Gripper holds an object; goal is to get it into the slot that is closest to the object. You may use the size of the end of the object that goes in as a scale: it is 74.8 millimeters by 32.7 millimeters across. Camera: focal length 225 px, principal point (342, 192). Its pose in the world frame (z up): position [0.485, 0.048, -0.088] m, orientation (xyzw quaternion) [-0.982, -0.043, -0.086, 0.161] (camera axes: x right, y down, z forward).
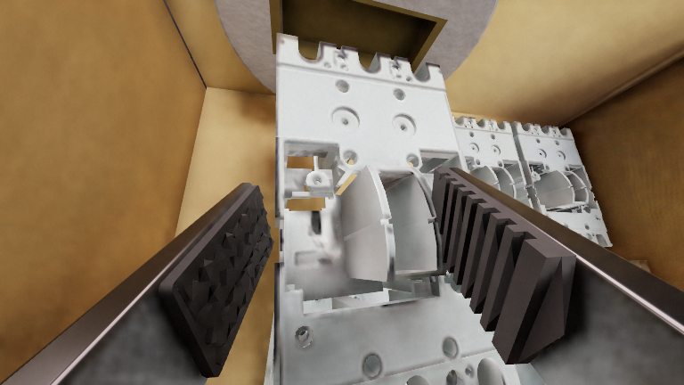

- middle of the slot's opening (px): (354, 38)
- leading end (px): (354, 79)
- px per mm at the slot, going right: 1.9
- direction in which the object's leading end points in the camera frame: [-0.08, -0.95, 0.30]
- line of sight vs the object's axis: 46°
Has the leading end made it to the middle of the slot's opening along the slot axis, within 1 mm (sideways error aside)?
no
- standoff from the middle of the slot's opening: 27 mm
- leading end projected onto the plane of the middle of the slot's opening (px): (353, 39)
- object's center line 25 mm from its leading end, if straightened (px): (355, 122)
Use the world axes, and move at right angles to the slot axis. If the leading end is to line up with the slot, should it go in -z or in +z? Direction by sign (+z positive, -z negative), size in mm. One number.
1
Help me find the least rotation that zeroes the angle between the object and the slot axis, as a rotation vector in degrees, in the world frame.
[0, 0, -5]
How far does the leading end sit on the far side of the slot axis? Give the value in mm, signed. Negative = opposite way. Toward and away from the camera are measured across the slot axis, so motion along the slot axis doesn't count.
1
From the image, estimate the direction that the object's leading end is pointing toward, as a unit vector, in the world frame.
[-0.14, 0.99, 0.00]
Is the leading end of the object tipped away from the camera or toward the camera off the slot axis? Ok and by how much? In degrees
1° toward
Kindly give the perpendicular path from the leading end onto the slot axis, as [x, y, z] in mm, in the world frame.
[0.0, 0.0, 0.7]
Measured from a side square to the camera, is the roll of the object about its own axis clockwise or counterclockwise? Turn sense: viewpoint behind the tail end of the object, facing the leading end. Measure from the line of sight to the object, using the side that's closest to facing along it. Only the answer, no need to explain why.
clockwise
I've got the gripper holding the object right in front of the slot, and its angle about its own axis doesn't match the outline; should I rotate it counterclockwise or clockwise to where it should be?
Rotate it 3° counterclockwise.
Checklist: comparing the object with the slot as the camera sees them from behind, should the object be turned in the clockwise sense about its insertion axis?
No
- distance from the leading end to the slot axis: 1 mm
